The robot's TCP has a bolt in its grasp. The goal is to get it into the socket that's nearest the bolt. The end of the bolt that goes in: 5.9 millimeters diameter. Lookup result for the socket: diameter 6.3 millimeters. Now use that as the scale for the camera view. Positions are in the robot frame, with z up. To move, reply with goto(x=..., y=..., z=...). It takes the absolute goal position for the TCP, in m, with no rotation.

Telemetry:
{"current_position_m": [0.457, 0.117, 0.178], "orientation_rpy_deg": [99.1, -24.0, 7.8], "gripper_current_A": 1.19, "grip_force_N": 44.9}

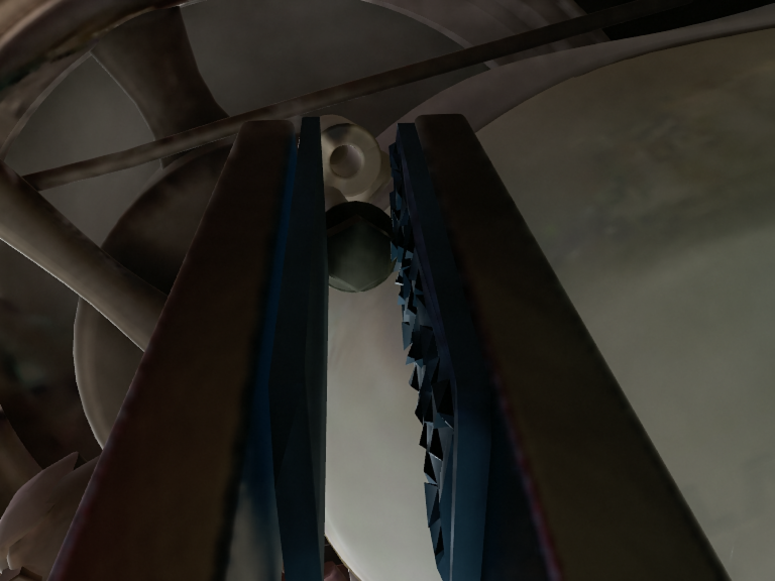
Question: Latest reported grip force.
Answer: 44.9 N

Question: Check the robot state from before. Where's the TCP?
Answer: [0.457, 0.117, 0.178]
